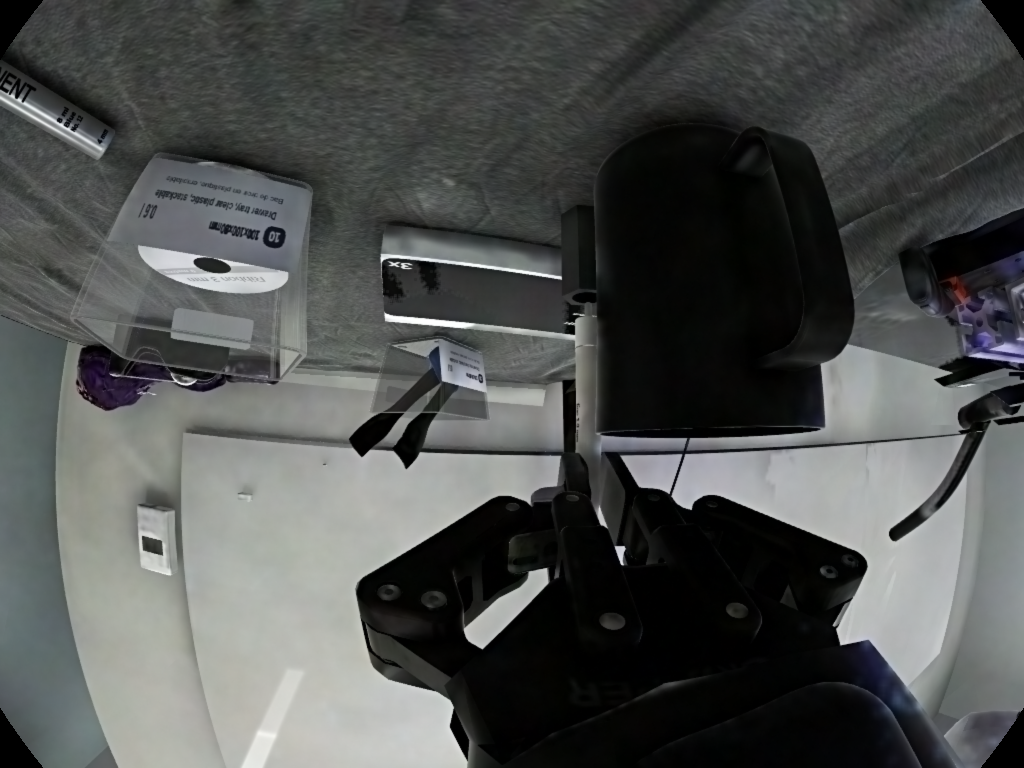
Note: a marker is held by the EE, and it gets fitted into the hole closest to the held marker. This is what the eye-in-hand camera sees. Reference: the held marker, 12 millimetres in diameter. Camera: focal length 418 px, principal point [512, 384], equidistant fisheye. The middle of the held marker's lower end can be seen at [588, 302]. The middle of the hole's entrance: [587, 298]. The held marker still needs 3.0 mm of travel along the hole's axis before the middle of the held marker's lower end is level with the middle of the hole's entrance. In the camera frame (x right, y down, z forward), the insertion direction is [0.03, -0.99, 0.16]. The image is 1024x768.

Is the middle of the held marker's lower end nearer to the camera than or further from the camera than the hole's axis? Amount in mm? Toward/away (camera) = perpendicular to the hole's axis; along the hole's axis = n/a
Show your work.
Leading end at [588, 302], hole at [587, 298]
Gap along the axis ≈ 3.0 mm
Pushed straight in, it lands at [588, 295]
Its miss has a component of 2.2 px nearer to the camera
Scale that way ≈ 0.79 px/mm
Offset = 2.2 / 0.79 = 2.8 mm
=> 2.8 mm nearer

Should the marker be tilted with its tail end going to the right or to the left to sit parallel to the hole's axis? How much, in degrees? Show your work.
Leading end at [588, 302]
50 mm back along its center line: [588, 413]
If it were straight, that would be at [588, 413]
The difference has a component of 0.4 px to the right
At about 2.35 px/mm, that's 0.4 / 2.35 = 0.2 mm
Its tail end leans asin(0.2 / 50) = 0° that way
=> 0 deg
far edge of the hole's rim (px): [587, 303]
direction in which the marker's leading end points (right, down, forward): [0.03, -0.99, 0.17]
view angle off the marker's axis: 69 deg
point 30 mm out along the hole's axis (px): [588, 362]
